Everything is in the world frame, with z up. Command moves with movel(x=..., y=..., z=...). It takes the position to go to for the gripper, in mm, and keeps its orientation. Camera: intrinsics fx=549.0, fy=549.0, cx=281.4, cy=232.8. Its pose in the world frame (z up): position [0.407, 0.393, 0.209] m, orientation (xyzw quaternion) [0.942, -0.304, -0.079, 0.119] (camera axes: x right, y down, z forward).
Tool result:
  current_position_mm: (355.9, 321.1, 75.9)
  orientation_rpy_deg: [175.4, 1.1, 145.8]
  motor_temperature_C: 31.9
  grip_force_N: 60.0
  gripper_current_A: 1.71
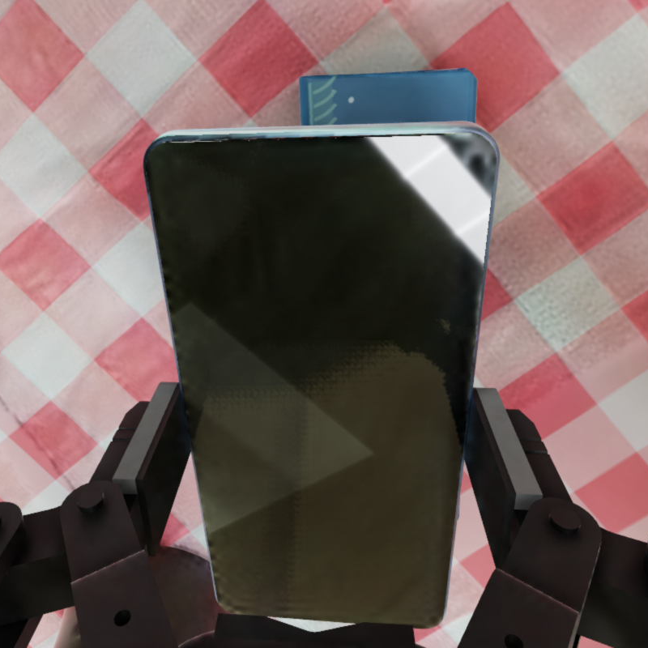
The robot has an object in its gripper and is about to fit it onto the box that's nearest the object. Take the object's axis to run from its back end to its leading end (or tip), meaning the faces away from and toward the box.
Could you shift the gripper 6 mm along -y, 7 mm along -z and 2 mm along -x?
movel(x=353.9, y=315.1, z=68.9)
